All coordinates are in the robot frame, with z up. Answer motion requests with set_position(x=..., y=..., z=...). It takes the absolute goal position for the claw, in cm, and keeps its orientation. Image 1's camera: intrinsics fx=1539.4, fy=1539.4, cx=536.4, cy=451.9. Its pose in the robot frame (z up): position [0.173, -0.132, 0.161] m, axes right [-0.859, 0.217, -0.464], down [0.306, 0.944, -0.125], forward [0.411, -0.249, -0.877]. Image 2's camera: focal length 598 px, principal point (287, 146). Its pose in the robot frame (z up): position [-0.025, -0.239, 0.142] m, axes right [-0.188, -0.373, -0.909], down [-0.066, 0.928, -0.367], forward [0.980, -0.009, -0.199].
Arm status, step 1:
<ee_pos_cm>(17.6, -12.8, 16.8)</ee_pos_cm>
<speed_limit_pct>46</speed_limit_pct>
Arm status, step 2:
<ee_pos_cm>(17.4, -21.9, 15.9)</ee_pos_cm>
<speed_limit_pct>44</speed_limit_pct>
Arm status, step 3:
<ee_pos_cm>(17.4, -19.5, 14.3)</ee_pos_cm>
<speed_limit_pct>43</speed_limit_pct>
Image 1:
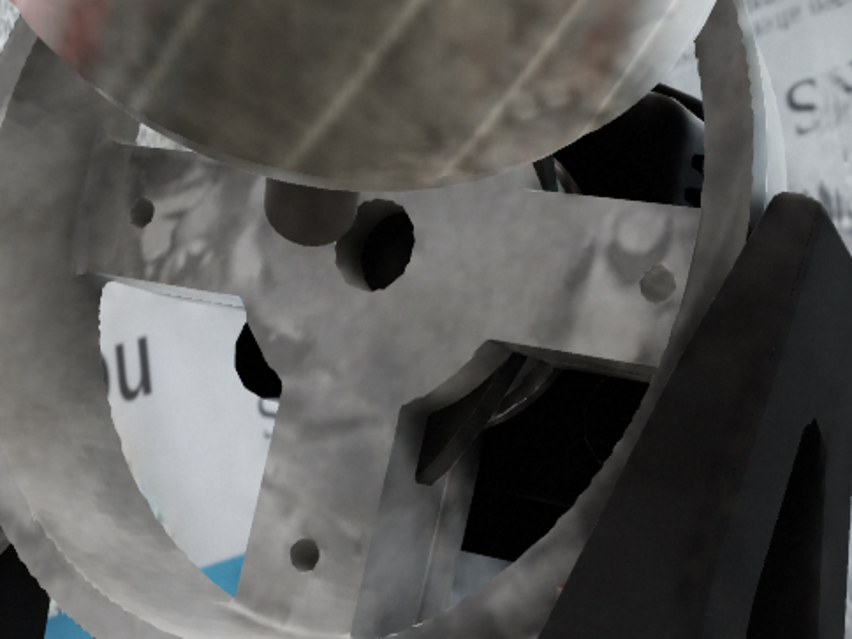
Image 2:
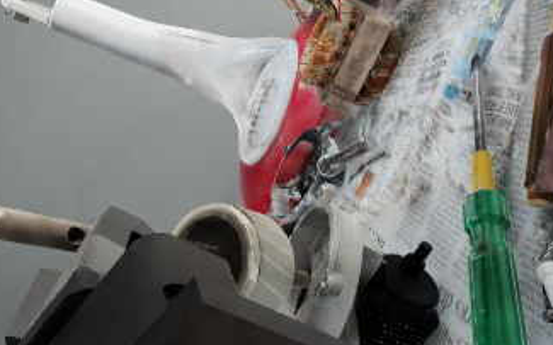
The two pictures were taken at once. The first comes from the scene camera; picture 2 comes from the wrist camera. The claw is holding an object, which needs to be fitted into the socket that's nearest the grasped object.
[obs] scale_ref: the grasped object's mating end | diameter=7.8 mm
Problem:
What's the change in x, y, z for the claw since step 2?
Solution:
(0.0, 2.4, -1.6)
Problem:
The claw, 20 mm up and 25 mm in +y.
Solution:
set_position(x=17.4, y=-17.0, z=16.3)
